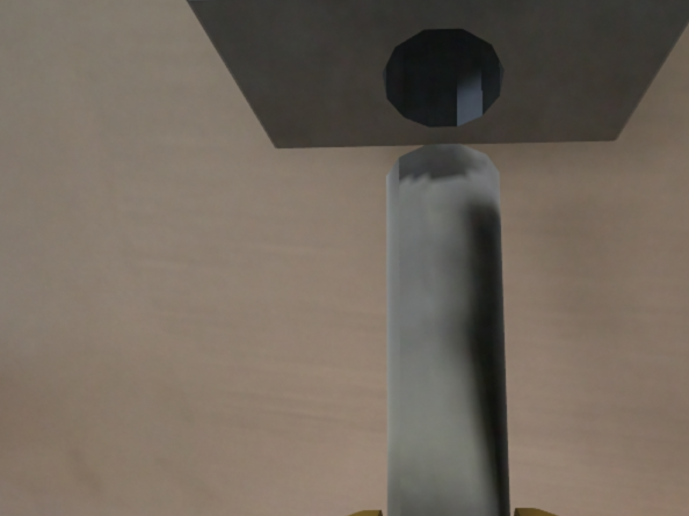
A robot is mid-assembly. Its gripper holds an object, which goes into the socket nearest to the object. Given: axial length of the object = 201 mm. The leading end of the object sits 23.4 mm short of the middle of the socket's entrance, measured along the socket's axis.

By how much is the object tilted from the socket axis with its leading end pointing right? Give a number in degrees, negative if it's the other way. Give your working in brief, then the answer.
Leading end at x=442, y=182
50 mm back along its center line: x=442, y=388
If it were straight, that would be at x=444, y=389
The difference has a component of 1.4 px left
At about 4.35 px/mm, that's 1.4 / 4.35 = 0.3 mm
Its back end leans asin(0.3 / 50) = 0° that way
So: 0
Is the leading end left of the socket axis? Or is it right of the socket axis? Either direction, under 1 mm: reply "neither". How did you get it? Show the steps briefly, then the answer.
Leading end at x=442, y=182, socket at x=443, y=84
Gap along the axis ≈ 23.4 mm
Pushed straight in, it lands at x=442, y=90
Its miss has a component of 1.0 px left
Scale that way ≈ 4.14 px/mm
Offset = 1.0 / 4.14 = 0.2 mm
So: neither
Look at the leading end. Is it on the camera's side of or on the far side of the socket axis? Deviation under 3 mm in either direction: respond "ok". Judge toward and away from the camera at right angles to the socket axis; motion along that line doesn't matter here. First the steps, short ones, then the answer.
Leading end at x=442, y=182, socket at x=443, y=84
Gap along the axis ≈ 23.4 mm
Pushed straight in, it lands at x=442, y=90
Its miss has a component of 5.4 px away from the camera
Scale that way ≈ 3.41 px/mm
Offset = 5.4 / 3.41 = 1.6 mm
So: ok
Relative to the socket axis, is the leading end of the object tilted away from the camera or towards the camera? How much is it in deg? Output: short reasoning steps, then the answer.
If it were straight, the object would be seen about 58° from end-on
It's seen about 56° from end-on
Its back end leans 58 - 56 = 2° towards the camera, so its leading end points away from the camera
So: 2° away
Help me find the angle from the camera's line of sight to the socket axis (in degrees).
49
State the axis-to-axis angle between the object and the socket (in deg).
3
